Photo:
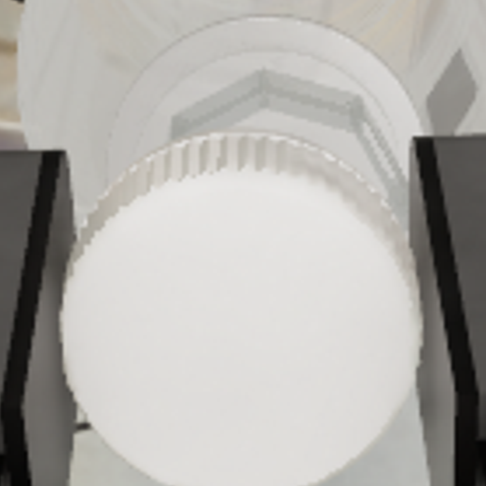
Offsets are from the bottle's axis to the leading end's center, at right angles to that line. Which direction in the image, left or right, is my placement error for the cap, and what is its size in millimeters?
Left, 3.3 mm
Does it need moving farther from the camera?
No.
